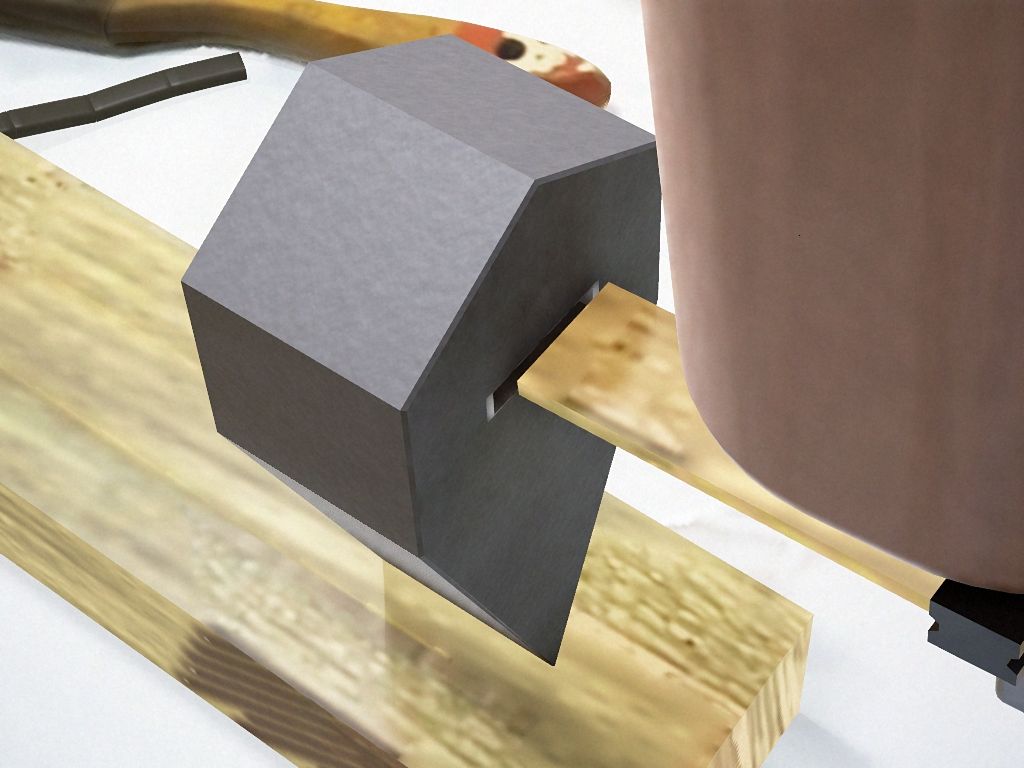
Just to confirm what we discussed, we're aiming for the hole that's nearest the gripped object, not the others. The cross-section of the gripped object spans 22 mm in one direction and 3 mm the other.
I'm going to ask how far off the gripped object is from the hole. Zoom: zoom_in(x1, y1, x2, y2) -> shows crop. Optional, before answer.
zoom_in(410, 200, 700, 490)
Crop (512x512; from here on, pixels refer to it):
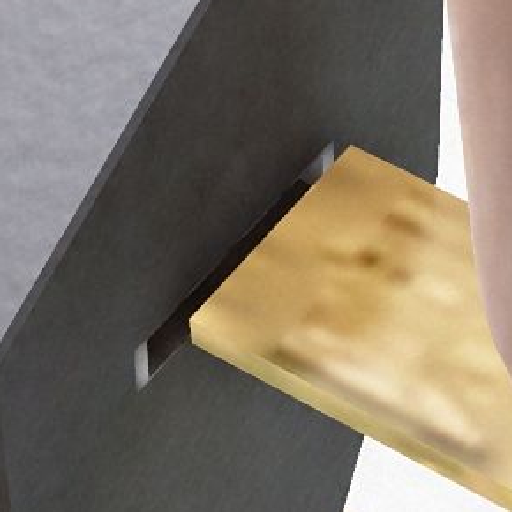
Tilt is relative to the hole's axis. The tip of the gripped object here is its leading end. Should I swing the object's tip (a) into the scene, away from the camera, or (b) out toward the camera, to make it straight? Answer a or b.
b
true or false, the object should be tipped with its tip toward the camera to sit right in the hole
true
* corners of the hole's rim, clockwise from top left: (322, 153), (322, 191), (148, 378), (146, 340)
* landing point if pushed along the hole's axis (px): (250, 230)
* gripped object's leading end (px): (272, 242)
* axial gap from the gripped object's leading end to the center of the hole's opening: 2.2 mm
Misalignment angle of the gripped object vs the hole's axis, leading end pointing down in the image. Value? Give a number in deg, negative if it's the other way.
2
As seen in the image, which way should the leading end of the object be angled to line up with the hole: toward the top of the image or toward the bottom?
top
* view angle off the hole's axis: 67°
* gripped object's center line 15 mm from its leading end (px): (426, 320)
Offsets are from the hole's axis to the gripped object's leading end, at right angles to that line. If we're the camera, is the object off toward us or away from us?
toward us
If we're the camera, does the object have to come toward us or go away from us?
away from us
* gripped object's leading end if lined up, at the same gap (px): (259, 276)
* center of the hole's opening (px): (236, 264)
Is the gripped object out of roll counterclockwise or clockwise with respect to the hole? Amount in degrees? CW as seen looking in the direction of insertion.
counterclockwise, 1°
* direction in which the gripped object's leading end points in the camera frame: [-0.79, -0.42, 0.44]
